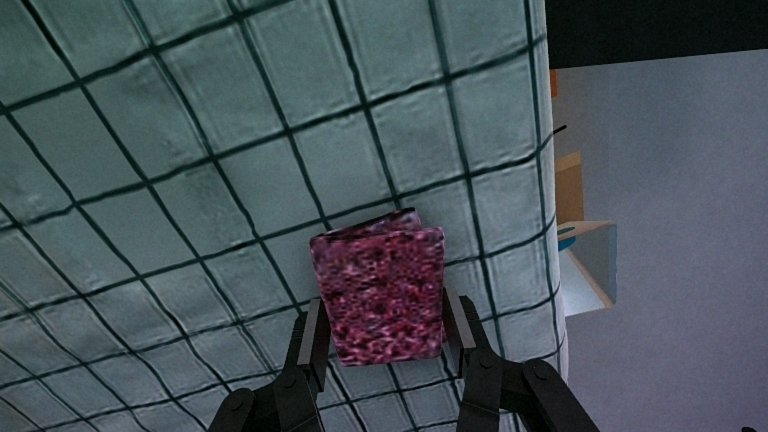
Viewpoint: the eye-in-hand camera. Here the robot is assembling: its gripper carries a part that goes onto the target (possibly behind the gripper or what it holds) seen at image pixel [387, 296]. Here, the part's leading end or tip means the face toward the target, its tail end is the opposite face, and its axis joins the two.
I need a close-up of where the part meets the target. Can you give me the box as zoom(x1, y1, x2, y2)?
zoom(210, 102, 540, 432)
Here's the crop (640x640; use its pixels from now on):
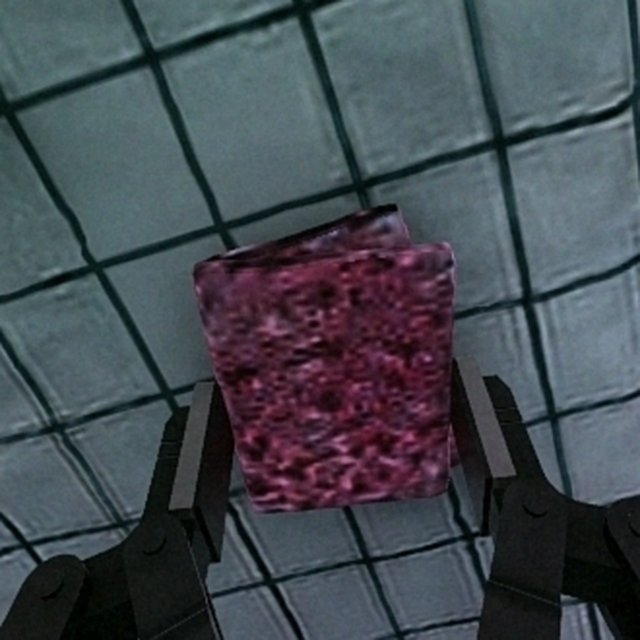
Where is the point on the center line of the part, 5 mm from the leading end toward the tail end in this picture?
(339, 403)
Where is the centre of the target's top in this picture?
(343, 377)
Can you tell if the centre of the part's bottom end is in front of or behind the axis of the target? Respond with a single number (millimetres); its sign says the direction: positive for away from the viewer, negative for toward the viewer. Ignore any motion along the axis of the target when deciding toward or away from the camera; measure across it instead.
-6
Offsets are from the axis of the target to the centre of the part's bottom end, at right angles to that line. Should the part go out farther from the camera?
Yes
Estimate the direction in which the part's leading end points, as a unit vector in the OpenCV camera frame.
[-0.05, -0.52, 0.85]
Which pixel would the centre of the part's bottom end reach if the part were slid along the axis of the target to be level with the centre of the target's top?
(337, 361)
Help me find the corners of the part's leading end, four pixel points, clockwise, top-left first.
(189, 260), (453, 234), (447, 483), (254, 502)
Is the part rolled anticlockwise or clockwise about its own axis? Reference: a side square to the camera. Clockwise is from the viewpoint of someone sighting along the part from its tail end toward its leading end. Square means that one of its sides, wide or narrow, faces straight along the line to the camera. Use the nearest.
anticlockwise
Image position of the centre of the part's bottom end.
(338, 389)
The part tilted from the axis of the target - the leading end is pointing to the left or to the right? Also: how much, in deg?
left, 1°
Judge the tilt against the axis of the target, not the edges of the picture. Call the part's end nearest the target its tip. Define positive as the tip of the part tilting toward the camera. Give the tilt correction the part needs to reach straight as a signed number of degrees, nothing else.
-8
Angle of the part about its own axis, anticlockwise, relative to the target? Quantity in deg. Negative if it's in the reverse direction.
-12
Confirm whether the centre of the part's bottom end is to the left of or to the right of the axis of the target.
left
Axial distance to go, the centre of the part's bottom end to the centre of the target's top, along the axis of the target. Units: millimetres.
12 mm
